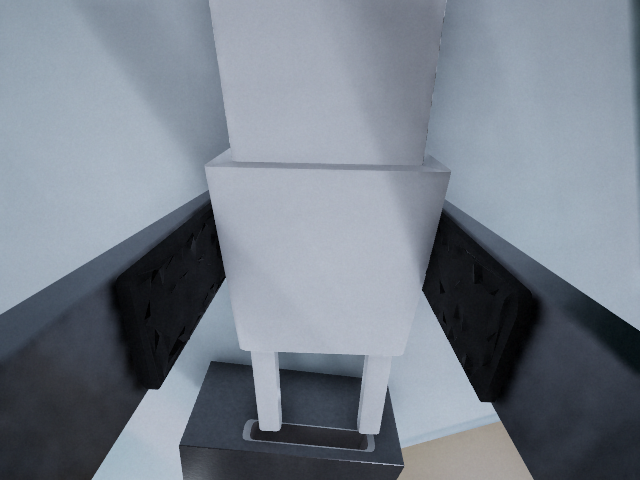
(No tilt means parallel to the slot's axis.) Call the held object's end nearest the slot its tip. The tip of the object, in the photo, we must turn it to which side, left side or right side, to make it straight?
left
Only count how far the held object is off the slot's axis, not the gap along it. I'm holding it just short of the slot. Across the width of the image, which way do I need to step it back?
To the left.
